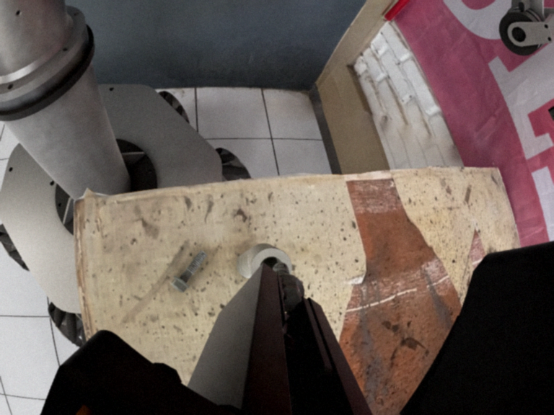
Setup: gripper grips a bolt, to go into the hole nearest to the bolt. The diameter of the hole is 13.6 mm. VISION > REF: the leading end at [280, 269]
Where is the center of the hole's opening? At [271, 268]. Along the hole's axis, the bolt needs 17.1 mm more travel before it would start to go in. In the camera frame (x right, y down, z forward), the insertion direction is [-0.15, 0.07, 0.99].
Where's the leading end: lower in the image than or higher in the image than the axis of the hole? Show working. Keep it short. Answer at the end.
Leading end at [280, 269], hole at [271, 268]
Gap along the axis ≈ 17.1 mm
Pushed straight in, it lands at [275, 264]
Its miss has a component of 3.5 px up in the image
Scale that way ≈ 1.75 px/mm
Offset = 3.5 / 1.75 = 2.0 mm
Answer: Higher
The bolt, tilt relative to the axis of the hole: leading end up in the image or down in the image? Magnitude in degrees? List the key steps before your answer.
Leading end at [280, 269]
20 mm back along its center line: [283, 283]
If it were straight, that would be at [288, 276]
The difference has a component of 6.5 px down in the image
At about 2.27 px/mm, that's 6.5 / 2.27 = 2.9 mm
Its tail end leans asin(2.9 / 20) = 8° that way, so its leading end points up in the image
Answer: Up, 8 deg
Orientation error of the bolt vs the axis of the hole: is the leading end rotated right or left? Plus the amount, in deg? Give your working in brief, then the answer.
Leading end at [280, 269]
20 mm back along its center line: [283, 283]
If it were straight, that would be at [288, 276]
The difference has a component of 5.1 px left
At about 2.3 px/mm, that's 5.1 / 2.3 = 2.2 mm
Its tail end leans asin(2.2 / 20) = 6° that way, so its leading end points right
Answer: Right, 6 deg
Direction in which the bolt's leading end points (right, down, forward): [-0.04, -0.07, 1.00]
